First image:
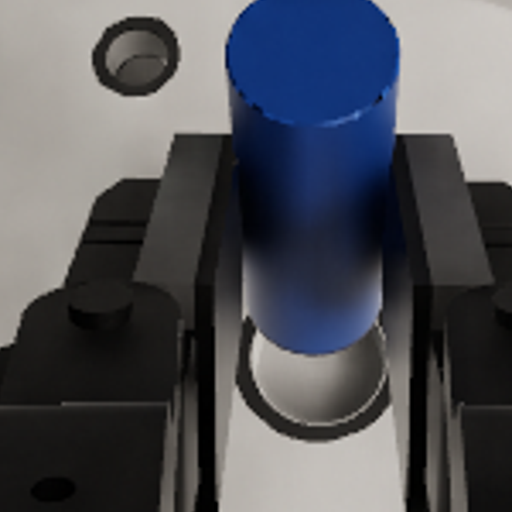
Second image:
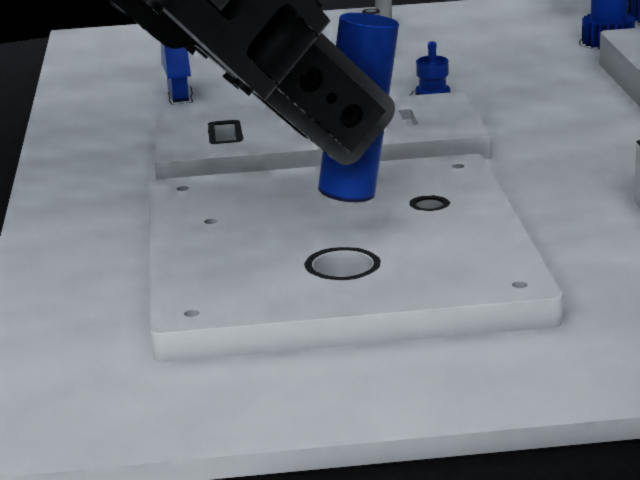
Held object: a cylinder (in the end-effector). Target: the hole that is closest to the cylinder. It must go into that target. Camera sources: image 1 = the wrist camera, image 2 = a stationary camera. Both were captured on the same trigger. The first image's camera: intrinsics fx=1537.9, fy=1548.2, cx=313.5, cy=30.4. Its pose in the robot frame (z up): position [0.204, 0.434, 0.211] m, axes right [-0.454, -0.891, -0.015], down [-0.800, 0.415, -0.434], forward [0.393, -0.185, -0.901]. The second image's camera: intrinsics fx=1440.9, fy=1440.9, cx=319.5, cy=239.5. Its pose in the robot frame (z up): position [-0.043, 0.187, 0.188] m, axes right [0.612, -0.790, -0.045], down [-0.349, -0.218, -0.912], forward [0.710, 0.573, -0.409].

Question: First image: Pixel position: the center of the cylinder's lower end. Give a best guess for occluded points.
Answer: (313, 293)

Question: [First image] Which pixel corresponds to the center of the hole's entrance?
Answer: (319, 356)

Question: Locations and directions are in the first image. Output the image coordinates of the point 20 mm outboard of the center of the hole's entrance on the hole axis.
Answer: (317, 314)

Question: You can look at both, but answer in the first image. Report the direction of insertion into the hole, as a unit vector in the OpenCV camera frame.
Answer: [0.01, 0.43, 0.90]

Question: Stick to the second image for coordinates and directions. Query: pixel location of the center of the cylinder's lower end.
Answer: (346, 193)

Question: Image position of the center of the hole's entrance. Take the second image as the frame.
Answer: (342, 263)

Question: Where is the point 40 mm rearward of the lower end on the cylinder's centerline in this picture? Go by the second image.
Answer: (365, 52)

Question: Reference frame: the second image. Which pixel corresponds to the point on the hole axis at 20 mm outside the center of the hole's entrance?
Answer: (339, 197)

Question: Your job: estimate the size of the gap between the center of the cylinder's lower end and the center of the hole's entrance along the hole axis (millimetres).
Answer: 21 mm

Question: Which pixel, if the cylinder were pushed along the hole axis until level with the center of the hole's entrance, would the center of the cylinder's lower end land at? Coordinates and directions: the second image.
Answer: (349, 261)

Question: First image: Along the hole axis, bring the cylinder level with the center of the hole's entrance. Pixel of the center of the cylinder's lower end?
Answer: (316, 339)

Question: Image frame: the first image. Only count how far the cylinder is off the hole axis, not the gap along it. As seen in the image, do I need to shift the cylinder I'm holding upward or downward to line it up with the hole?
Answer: downward

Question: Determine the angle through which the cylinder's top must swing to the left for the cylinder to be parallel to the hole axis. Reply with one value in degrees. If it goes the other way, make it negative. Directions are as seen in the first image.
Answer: +1

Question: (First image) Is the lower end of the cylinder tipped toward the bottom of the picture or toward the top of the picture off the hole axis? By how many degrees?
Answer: Down, 10°

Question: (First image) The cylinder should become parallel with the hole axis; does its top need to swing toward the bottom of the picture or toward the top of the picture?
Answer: Down

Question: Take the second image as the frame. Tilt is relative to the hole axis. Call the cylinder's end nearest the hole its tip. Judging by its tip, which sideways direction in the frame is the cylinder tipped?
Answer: Left

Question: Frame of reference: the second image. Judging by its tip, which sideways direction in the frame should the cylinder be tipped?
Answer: Right
